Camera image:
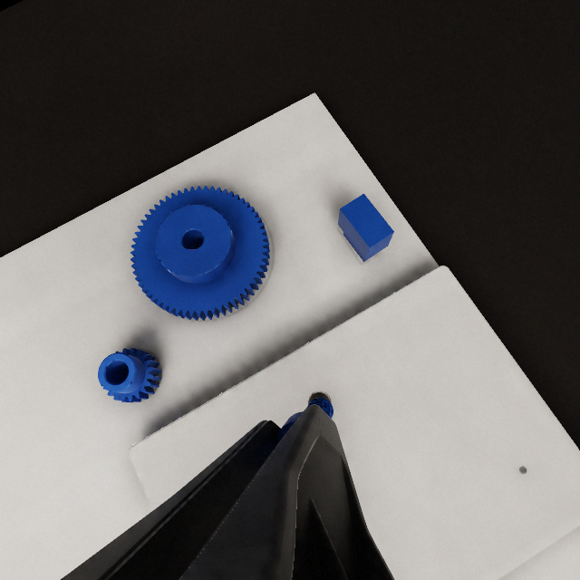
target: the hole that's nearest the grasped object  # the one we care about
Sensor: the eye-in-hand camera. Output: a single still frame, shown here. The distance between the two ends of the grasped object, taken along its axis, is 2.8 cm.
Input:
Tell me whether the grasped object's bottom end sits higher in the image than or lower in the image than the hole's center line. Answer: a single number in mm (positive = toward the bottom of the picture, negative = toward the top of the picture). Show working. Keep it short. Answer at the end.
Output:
Lower end at (320, 410), hole at (319, 402)
Gap along the axis ≈ 35.9 mm
Pushed straight in, it lands at (319, 411)
Its miss has a component of 8.8 px toward the bottom of the picture
Scale that way ≈ 2.63 px/mm
Offset = 8.8 / 2.63 = 3.3 mm
Answer: +3.3
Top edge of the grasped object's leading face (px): (319, 397)
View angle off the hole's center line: 2°
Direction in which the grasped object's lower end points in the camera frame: [0.25, -0.07, 0.96]
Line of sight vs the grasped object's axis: 22°
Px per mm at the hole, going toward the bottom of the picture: 2.6
